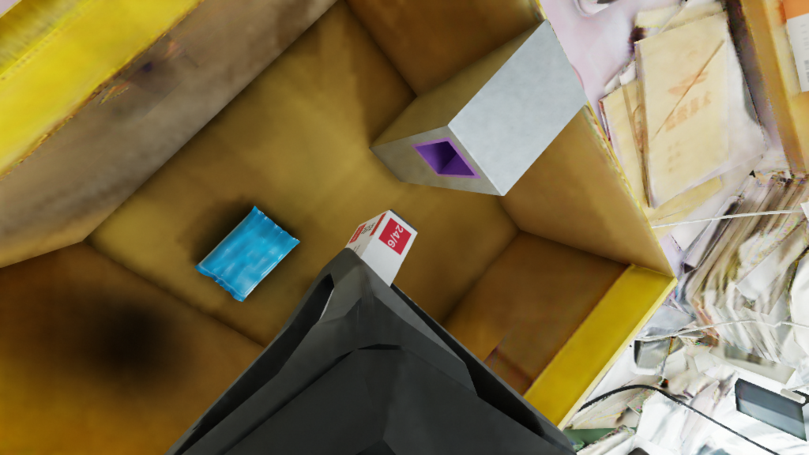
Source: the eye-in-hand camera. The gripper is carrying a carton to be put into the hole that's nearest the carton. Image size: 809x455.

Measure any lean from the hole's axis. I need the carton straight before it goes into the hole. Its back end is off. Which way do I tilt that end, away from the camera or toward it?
Away from the camera.
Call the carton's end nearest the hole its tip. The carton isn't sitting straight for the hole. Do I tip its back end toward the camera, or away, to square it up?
Away
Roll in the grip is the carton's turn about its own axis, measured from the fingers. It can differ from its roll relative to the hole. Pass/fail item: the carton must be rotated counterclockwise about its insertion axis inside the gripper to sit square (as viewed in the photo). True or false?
False
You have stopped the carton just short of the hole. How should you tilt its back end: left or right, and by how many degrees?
Left, 11°
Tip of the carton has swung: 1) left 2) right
1
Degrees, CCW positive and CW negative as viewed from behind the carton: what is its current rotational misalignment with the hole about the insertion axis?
5°
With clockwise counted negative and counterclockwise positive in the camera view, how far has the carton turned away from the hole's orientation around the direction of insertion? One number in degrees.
+5°
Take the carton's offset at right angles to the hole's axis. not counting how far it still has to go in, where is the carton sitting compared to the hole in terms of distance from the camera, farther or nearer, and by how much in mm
farther, 6.5 mm
